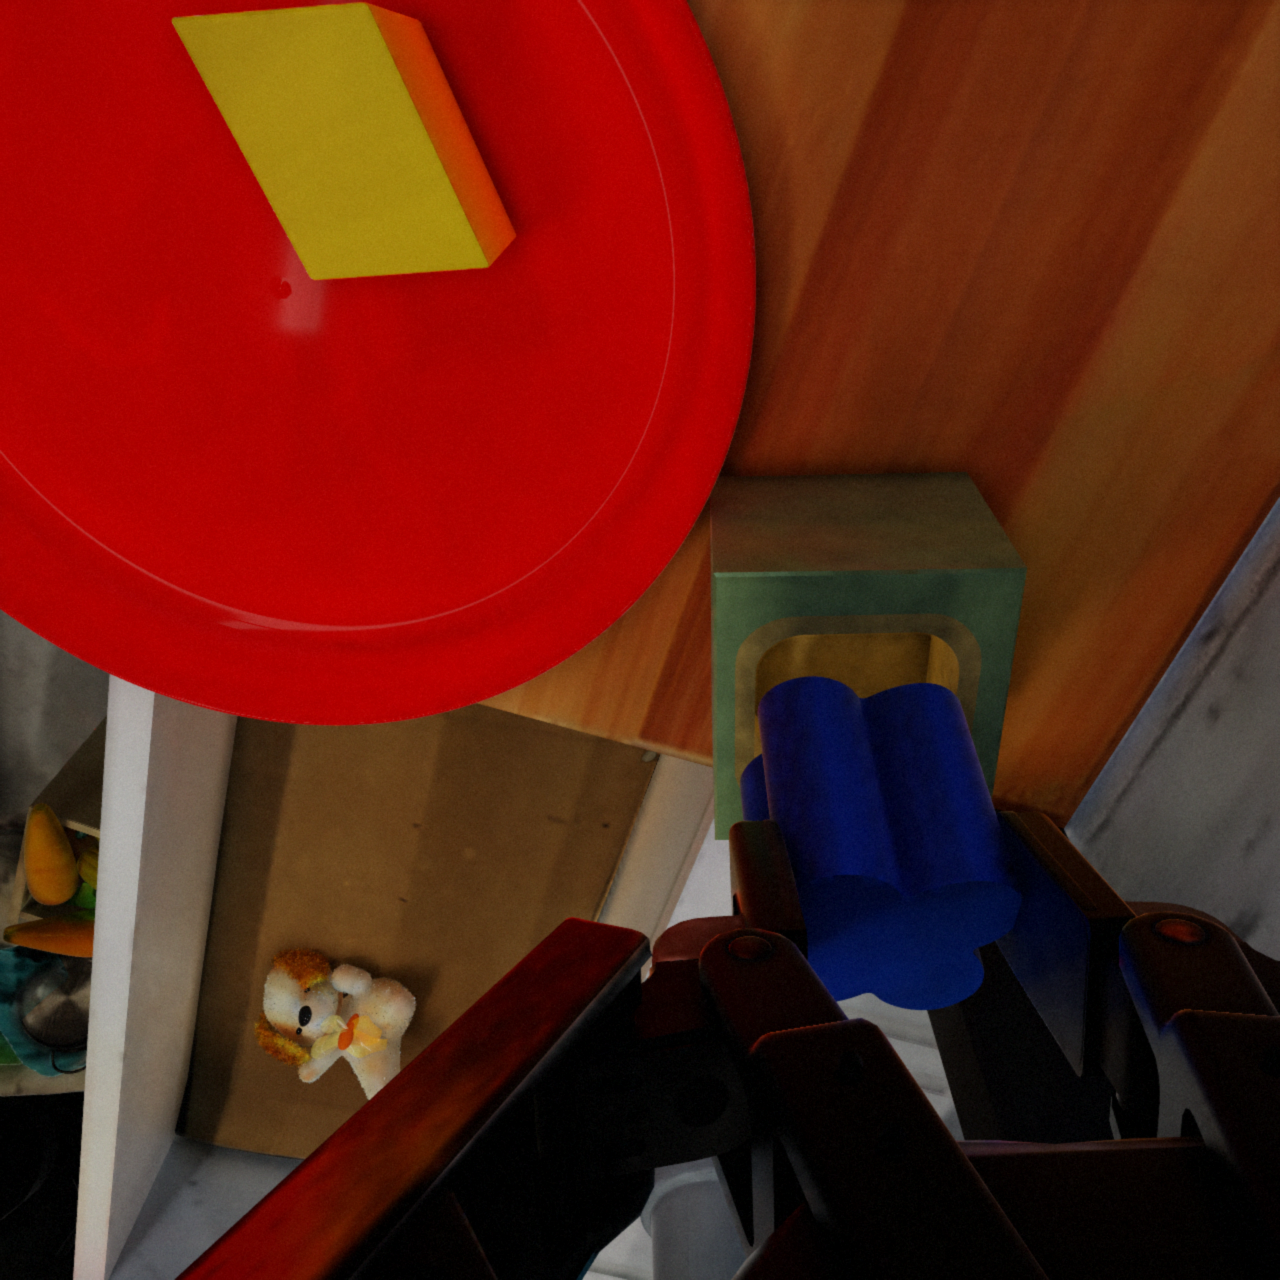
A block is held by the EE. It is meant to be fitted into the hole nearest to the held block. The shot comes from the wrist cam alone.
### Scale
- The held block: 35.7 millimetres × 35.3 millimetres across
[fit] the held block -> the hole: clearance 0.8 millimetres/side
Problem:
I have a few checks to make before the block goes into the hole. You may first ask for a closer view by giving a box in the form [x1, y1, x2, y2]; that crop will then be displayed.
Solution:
[600, 550, 1200, 1150]
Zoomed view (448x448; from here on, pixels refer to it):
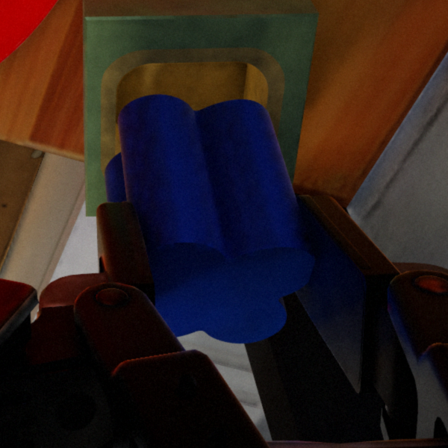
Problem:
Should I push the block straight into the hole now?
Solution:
Not yet. Swing the block's back end 13° nearer to the camera, pivoting on its leading end. Roll it 8° anticlockwise, as seen from its back end. Move the block 2.4 mm to the right and 2.5 mm further from the camera. Then guide it straight in.
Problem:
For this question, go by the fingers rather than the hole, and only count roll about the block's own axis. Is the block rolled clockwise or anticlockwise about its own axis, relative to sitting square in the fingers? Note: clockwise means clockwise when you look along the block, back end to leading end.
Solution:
Clockwise
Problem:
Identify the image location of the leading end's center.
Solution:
(184, 149)
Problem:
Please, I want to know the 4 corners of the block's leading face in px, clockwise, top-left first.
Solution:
(123, 90), (280, 100), (237, 200), (99, 192)
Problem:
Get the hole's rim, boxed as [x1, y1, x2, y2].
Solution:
[114, 61, 272, 186]
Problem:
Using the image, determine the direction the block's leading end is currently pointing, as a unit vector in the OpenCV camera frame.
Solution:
[0.00, -0.67, 0.74]
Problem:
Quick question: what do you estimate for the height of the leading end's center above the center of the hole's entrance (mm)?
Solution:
12.4 mm
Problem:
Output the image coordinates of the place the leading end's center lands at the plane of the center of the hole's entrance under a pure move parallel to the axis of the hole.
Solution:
(178, 121)
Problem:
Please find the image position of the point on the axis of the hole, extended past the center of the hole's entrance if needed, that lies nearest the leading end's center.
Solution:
(196, 155)
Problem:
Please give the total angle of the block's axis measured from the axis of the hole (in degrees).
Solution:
13°
